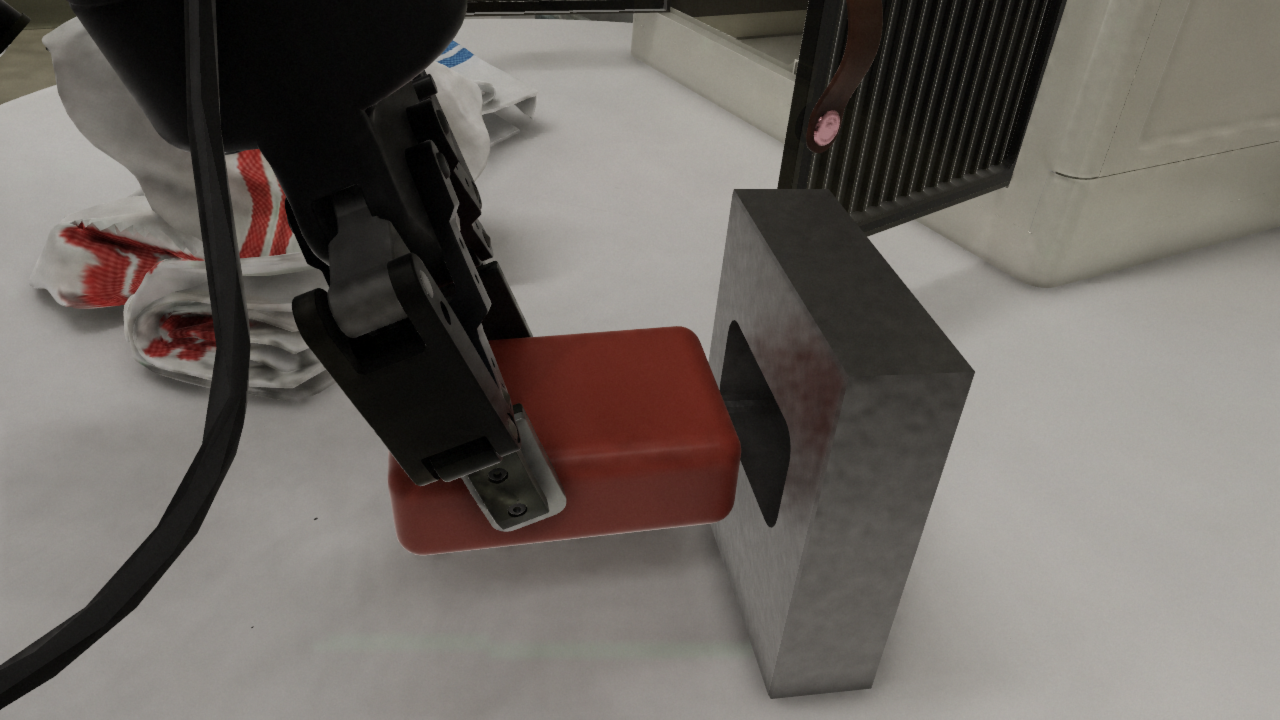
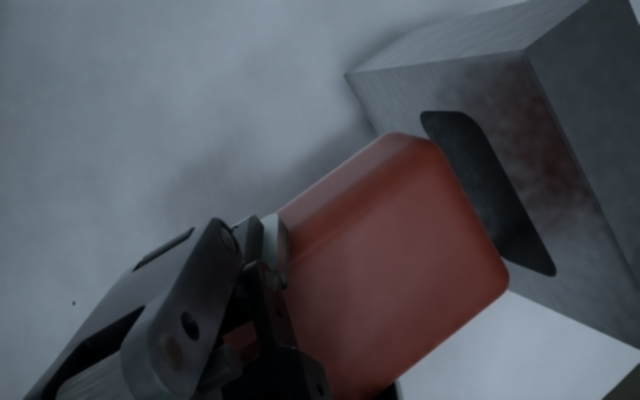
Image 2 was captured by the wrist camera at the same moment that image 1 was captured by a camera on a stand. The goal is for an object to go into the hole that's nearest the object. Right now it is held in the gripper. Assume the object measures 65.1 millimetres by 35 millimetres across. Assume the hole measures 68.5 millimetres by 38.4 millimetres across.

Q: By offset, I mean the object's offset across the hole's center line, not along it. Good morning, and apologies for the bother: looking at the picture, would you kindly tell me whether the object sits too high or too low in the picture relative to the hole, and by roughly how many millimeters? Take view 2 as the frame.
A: Too high, by 3.6 mm

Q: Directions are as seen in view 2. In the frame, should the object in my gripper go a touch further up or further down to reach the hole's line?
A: down

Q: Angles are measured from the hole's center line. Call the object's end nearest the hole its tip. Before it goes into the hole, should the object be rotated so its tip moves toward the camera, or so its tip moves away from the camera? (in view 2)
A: It should be rotated so its tip moves away from the camera.

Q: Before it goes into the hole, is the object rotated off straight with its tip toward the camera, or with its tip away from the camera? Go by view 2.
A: It's rotated with its tip toward the camera.

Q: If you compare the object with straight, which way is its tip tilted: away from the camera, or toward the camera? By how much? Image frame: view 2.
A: Toward the camera, 3 degrees
